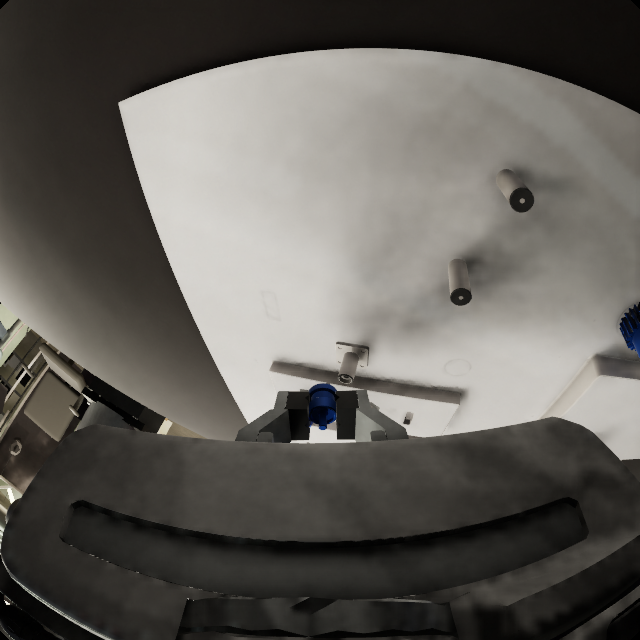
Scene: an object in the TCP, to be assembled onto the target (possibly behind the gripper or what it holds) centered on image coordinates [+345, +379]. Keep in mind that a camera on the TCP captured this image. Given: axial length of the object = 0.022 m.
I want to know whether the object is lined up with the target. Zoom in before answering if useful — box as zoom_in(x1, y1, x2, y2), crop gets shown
zoom_in(250, 350, 360, 460)
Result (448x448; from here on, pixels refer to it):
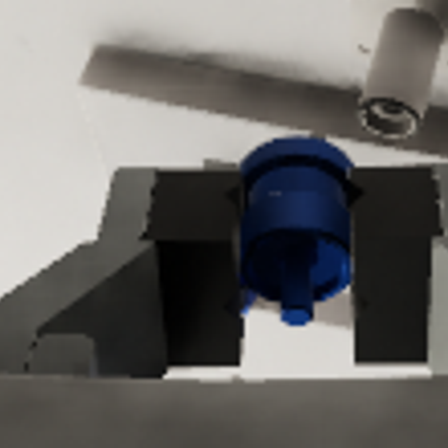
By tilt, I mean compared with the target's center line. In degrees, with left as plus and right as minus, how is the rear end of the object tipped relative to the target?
-13°
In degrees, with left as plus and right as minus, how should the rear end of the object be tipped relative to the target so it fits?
+13°
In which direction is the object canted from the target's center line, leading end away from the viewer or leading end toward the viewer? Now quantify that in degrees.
17 degrees away
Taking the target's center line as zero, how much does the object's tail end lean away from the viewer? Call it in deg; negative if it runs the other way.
-17
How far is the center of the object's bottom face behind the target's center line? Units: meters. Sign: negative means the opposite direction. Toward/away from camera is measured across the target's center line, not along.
+0.0013
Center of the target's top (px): [388, 121]
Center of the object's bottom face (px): [297, 177]
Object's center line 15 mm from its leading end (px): [296, 269]
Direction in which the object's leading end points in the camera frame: [0.01, -0.51, 0.86]
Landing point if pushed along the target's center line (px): [319, 107]
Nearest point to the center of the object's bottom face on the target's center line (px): [367, 192]
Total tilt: 21 degrees
